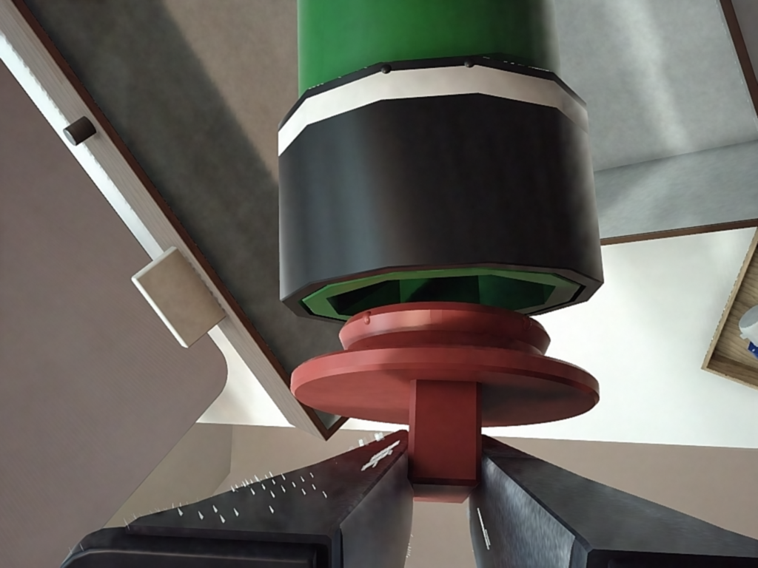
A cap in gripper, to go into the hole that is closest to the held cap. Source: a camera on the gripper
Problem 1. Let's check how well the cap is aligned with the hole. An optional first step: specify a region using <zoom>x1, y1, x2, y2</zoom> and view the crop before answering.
<zoom>290, 198, 660, 568</zoom>
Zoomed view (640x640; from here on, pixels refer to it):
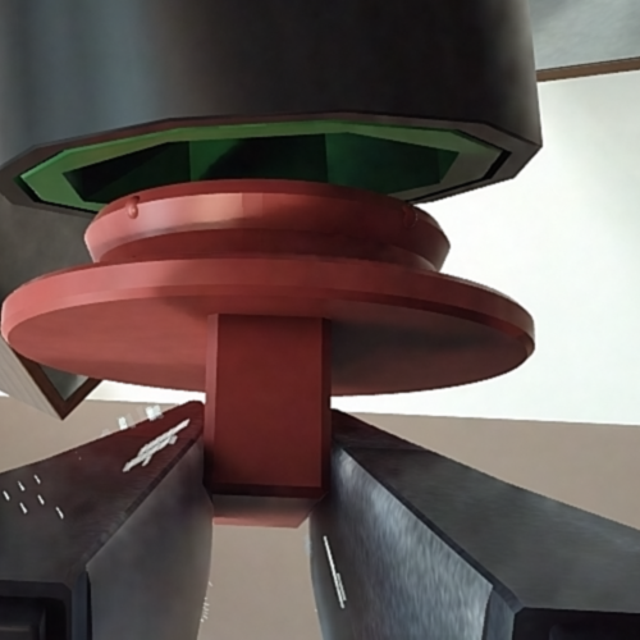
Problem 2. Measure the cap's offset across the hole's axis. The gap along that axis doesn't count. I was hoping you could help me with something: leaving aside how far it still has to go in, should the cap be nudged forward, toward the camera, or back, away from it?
forward
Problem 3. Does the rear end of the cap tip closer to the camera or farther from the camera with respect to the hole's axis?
closer
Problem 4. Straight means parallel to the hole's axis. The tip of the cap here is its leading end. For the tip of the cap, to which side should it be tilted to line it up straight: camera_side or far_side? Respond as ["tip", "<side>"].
["tip", "camera_side"]
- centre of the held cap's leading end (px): [265, 232]
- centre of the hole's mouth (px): [258, 178]
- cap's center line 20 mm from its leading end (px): [262, 409]
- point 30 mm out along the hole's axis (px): [273, 450]
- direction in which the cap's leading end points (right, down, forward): [0.05, -0.94, 0.33]
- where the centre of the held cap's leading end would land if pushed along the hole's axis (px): [263, 182]
